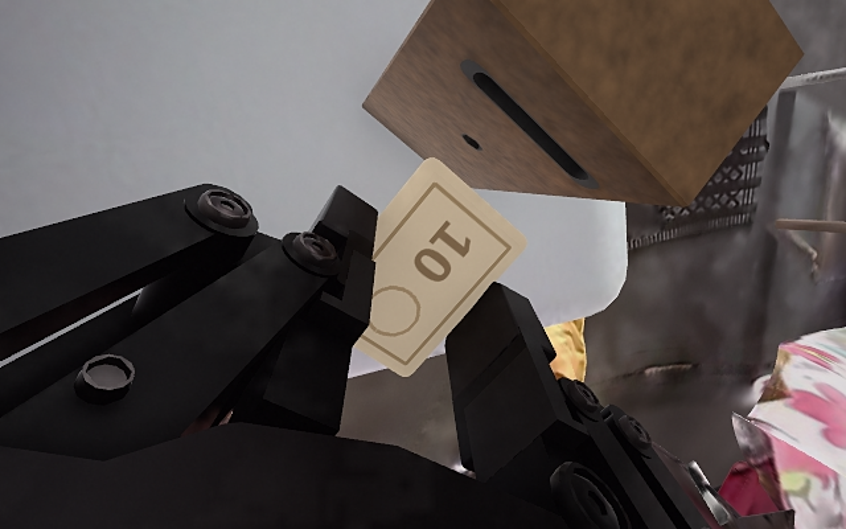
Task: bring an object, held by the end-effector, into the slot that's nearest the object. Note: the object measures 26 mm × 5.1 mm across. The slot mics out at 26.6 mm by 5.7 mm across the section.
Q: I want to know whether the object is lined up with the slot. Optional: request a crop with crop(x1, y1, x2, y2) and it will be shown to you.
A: crop(230, 50, 670, 490)
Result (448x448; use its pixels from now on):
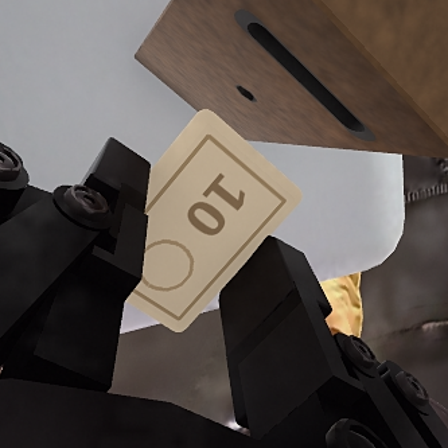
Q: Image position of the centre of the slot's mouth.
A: (307, 80)
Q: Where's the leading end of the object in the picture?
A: (257, 151)
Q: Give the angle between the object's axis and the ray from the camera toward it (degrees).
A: 87 deg
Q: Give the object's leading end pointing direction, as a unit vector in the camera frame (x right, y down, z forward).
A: [0.64, -0.75, -0.16]
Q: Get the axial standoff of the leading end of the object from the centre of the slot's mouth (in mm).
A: 12.9 mm
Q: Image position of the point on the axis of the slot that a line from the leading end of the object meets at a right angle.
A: (260, 143)
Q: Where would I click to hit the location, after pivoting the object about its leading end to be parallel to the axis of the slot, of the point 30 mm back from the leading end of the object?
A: (159, 282)
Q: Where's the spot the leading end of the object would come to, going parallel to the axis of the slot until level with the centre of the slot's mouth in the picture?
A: (300, 94)
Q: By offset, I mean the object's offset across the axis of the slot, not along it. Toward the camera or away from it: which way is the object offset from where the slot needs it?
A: Away
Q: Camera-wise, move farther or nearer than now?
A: Nearer
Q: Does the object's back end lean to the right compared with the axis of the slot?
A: No
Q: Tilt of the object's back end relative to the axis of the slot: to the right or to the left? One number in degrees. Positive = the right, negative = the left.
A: -4
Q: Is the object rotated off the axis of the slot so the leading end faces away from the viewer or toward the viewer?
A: Toward
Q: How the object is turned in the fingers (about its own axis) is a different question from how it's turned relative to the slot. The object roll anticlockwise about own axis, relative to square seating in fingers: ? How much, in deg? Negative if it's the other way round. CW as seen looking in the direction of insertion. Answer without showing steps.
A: -1
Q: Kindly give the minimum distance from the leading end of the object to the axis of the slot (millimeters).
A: 7.2 mm
